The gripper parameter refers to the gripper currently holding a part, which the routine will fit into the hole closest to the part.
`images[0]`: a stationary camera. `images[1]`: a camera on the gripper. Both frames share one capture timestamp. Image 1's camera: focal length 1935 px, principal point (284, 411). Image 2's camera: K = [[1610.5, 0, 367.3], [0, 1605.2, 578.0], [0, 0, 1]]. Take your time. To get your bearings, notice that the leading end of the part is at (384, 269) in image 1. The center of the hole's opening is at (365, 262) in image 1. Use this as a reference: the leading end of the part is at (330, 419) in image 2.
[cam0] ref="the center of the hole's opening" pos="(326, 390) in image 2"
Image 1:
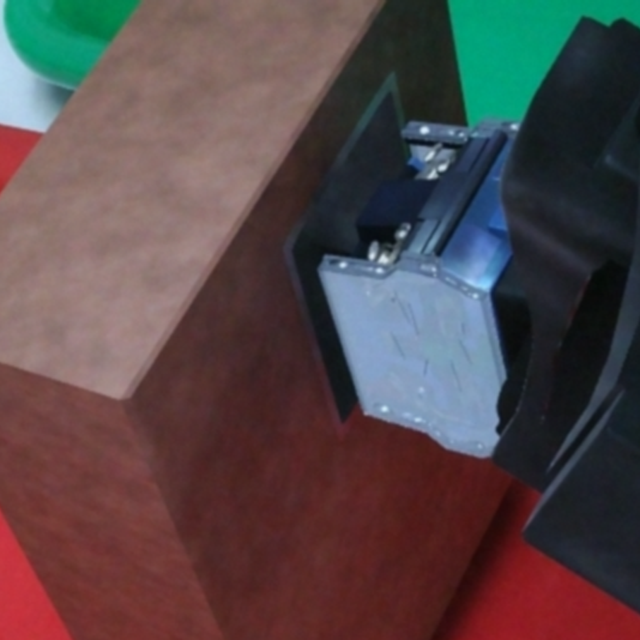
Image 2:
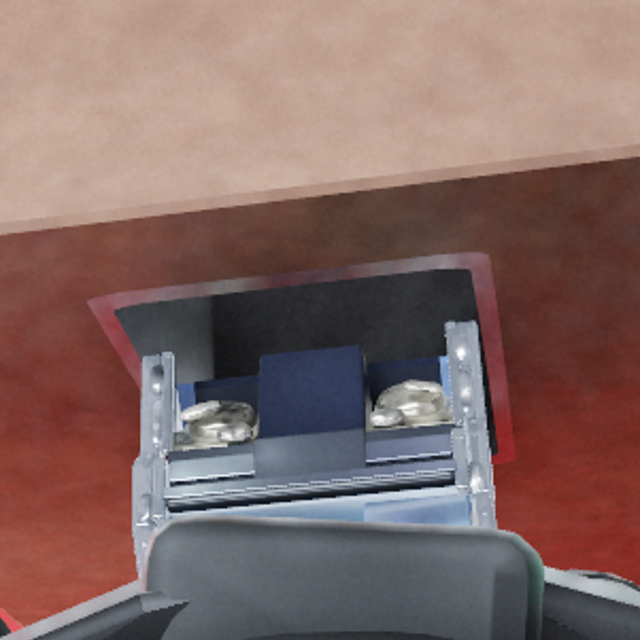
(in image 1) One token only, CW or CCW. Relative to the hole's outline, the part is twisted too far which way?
CW
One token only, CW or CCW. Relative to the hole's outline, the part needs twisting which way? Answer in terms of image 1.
CCW
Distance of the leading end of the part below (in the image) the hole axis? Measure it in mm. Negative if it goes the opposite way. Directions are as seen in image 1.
0.2
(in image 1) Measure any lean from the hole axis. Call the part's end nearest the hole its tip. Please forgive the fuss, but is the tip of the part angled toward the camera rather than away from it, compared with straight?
No
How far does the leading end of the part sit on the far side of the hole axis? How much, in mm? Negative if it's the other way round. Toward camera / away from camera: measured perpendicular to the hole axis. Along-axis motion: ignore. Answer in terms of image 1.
0.6
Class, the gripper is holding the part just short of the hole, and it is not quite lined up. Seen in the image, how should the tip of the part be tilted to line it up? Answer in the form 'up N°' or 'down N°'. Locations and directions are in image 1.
up 3°
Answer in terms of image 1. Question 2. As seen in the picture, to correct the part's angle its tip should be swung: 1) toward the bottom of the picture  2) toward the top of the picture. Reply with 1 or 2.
2
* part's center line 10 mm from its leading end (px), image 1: (450, 283)
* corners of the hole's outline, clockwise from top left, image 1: (390, 86), (429, 275), (342, 428), (290, 247)
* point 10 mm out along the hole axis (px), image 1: (431, 280)
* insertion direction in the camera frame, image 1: [-0.87, -0.27, 0.41]
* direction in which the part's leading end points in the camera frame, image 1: [-0.86, -0.22, 0.45]
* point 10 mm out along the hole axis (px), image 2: (331, 490)
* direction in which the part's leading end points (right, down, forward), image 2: [-0.06, -0.92, 0.39]
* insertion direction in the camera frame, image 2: [-0.05, -0.94, 0.33]
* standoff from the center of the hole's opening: 2.7 mm
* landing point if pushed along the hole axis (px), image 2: (329, 392)
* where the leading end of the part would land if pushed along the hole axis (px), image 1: (367, 264)
